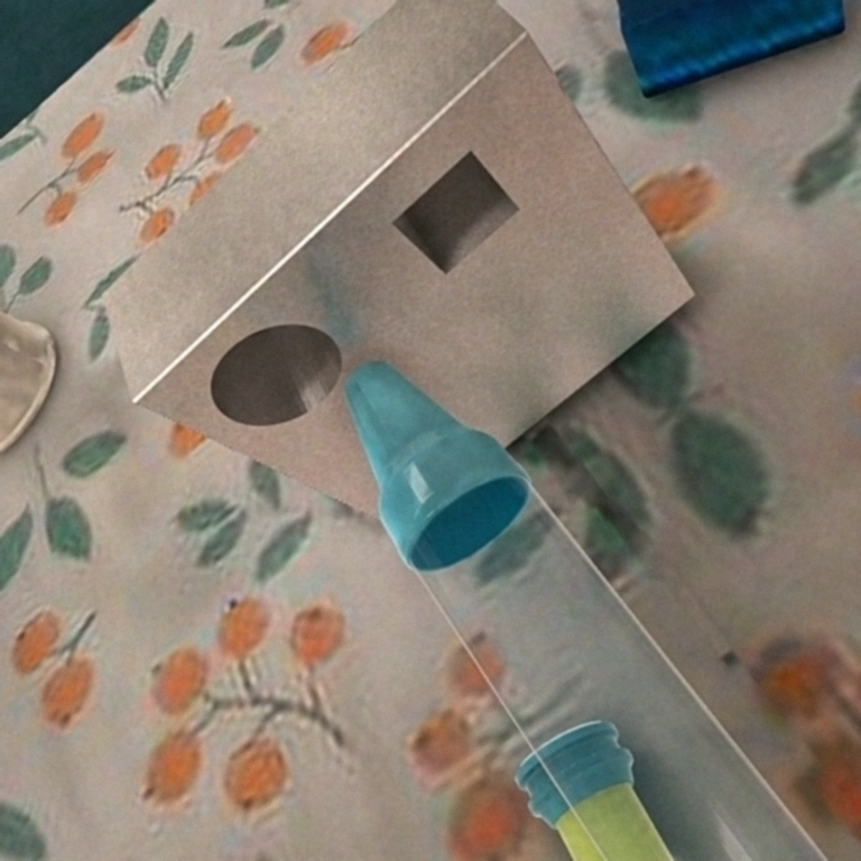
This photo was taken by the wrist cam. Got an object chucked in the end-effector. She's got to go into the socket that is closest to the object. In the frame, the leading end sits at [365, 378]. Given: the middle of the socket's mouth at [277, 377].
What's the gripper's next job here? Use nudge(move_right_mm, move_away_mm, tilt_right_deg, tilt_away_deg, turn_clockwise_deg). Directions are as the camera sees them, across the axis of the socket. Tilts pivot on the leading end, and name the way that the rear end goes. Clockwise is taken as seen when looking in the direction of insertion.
nudge(-18.3, -4.1, -7, -6, 0)
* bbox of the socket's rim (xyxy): [210, 324, 341, 425]
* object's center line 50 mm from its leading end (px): [482, 540]
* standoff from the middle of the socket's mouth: 8.3 mm
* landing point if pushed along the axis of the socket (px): [353, 355]
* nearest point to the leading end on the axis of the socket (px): [288, 401]
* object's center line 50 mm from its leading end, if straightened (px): [453, 544]
